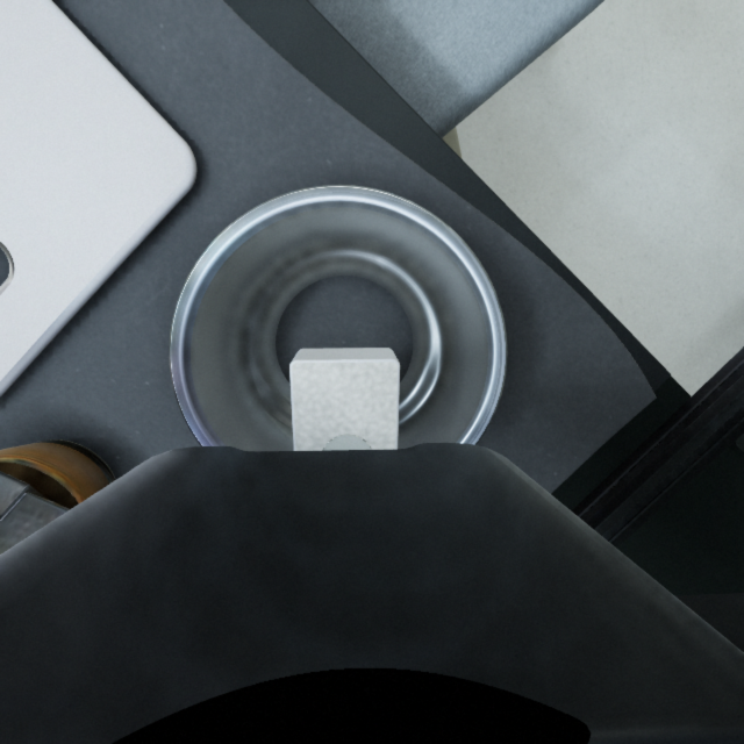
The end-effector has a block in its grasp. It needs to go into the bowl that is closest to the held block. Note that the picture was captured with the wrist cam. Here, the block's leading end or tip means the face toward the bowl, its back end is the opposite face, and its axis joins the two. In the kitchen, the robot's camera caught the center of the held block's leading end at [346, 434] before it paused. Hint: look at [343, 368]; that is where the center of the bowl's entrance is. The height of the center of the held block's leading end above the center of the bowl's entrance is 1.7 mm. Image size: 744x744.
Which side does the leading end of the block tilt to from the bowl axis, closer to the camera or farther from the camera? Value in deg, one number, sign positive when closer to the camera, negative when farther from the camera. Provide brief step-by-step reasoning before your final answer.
If it were straight, the block would be seen about 23° from end-on
It's seen about 24° from end-on
Its back end leans 24 - 23 = 1° farther from the camera, so its leading end points closer to the camera
Final answer: 1

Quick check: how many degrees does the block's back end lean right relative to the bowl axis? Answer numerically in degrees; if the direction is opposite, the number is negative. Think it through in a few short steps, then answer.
Leading end at [346, 434]
10 mm back along its center line: [346, 445]
If it were straight, that would be at [346, 445]
The difference has a component of 0.1 px right
At about 2.68 px/mm, that's 0.1 / 2.68 = 0.0 mm
Its back end leans asin(0.0 / 10) = 0° that way
Final answer: 0

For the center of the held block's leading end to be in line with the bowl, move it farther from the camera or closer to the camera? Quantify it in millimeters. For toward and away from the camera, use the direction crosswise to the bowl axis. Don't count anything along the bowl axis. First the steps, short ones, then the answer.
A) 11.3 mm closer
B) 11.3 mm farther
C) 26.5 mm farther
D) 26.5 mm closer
Leading end at [346, 434], bowl at [343, 368]
Gap along the axis ≈ 1.7 mm
Pushed straight in, it lands at [346, 432]
Its miss has a component of 63.9 px farther from the camera
Scale that way ≈ 2.41 px/mm
Offset = 63.9 / 2.41 = 26.5 mm
Final answer: D

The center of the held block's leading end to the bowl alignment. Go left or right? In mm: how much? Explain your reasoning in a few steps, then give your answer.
Leading end at [346, 434], bowl at [343, 368]
Gap along the axis ≈ 1.7 mm
Pushed straight in, it lands at [346, 432]
Its miss has a component of 5.0 px right
Scale that way ≈ 2.54 px/mm
Offset = 5.0 / 2.54 = 2.0 mm
Final answer: 2.0 mm left

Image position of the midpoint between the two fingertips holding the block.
[342, 471]

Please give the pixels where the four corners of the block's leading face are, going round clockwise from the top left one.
[297, 347], [393, 347], [389, 510], [303, 512]

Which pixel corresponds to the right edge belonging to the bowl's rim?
[495, 374]

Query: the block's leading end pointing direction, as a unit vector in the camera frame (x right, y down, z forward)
[-0.06, -0.26, 0.97]

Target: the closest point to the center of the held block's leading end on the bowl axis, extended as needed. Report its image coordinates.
[343, 369]

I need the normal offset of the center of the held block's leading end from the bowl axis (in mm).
26.6
